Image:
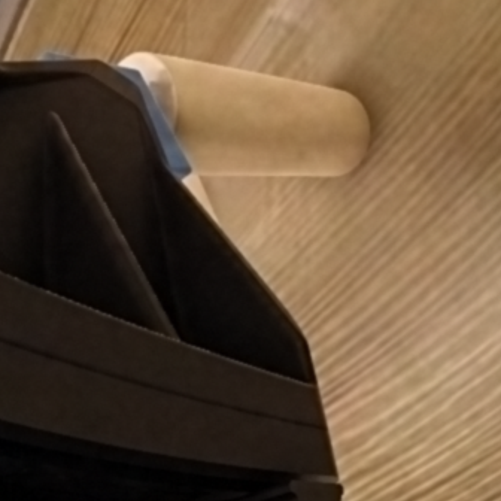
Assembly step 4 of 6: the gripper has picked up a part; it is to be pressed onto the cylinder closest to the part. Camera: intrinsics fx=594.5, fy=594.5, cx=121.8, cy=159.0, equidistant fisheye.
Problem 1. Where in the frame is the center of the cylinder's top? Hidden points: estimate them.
(133, 112)
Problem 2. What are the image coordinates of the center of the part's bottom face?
(119, 154)
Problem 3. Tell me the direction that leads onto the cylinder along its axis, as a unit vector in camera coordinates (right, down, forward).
[0.80, 0.02, 0.60]
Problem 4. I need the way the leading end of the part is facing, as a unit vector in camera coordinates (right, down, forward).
[0.61, 0.01, 0.79]
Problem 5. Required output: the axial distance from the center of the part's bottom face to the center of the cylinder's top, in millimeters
7.6 mm
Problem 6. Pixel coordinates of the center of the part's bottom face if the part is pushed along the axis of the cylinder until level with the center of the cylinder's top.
(145, 155)
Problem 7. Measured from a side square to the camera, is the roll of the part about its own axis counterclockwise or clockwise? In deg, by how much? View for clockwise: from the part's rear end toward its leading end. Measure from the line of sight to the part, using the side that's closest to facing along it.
counterclockwise, 34°
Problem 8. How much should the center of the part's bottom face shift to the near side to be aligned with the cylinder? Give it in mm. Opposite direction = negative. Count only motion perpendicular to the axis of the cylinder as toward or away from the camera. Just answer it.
-5.6
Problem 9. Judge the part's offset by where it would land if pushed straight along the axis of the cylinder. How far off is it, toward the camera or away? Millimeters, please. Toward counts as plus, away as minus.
+5.6 mm
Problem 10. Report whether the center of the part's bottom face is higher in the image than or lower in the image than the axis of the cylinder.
lower
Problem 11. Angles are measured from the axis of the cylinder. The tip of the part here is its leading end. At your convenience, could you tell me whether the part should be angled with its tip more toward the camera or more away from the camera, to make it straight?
Toward
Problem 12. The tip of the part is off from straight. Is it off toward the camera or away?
away
